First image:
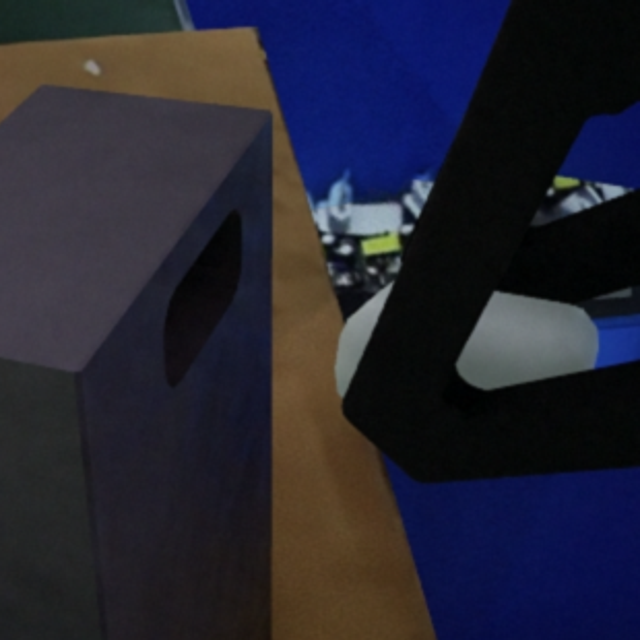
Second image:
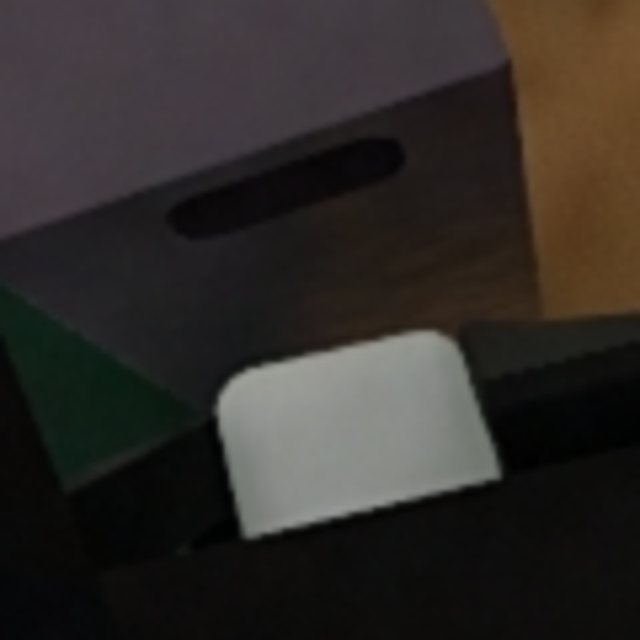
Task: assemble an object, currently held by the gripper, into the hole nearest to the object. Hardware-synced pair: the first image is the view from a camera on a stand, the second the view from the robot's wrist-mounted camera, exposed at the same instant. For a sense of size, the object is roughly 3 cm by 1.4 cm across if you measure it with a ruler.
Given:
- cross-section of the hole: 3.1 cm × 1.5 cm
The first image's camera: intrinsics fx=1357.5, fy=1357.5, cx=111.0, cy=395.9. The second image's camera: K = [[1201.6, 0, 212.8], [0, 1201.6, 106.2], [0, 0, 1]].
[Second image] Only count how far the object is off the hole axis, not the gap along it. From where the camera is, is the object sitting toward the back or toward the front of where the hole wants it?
back
